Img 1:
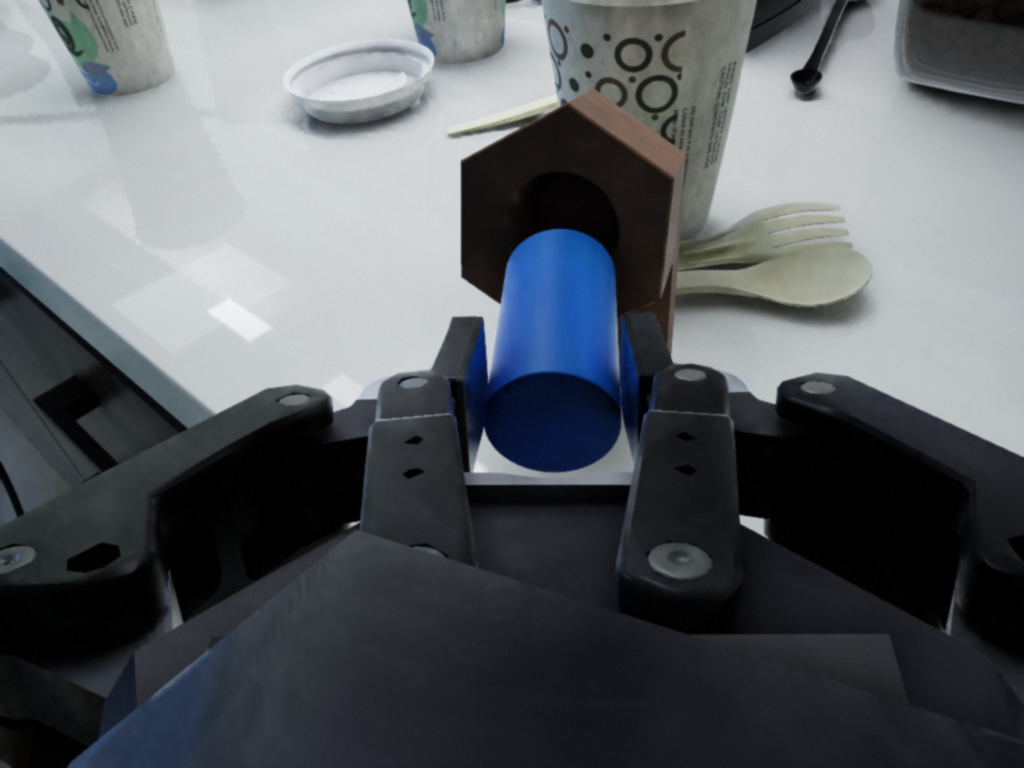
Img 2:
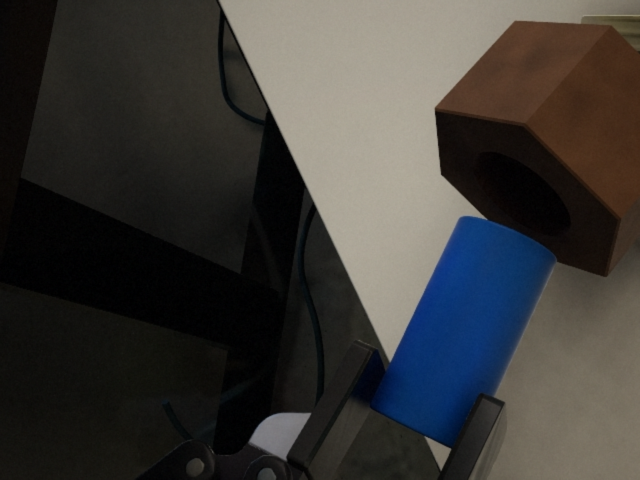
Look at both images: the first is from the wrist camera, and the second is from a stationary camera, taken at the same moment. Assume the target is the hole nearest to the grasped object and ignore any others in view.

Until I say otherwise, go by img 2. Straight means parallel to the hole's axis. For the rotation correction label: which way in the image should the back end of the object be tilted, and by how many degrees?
Left, 15°

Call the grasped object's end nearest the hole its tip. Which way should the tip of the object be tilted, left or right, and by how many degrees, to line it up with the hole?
Right, 15 degrees

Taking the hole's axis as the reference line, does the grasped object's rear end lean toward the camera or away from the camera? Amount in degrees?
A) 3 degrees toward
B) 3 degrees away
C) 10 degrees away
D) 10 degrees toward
C

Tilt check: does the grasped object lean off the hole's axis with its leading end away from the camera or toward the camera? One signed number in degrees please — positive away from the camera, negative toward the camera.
-10

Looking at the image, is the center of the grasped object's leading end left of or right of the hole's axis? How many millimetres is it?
Right, 5.3 mm

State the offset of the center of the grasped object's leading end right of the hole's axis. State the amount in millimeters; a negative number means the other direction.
+5.3

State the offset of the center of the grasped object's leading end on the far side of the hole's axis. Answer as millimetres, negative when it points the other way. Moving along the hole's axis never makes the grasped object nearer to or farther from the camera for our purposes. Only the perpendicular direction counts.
+8.8
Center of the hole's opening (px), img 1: [560, 231]
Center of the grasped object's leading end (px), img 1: [560, 276]
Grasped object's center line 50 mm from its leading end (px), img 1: [554, 397]
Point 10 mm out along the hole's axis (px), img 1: [552, 240]
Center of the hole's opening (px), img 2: [520, 194]
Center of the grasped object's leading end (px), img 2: [507, 239]
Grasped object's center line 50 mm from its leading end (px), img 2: [433, 400]
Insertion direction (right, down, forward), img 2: [0.65, -0.71, 0.25]
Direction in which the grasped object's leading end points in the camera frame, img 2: [0.44, -0.89, 0.12]
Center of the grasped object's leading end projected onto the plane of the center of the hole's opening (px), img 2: [526, 216]
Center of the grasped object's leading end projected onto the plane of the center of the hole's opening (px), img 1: [567, 267]

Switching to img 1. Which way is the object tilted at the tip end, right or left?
Left

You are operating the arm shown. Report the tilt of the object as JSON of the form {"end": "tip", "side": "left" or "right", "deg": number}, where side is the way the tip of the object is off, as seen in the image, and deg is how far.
{"end": "tip", "side": "left", "deg": 11}
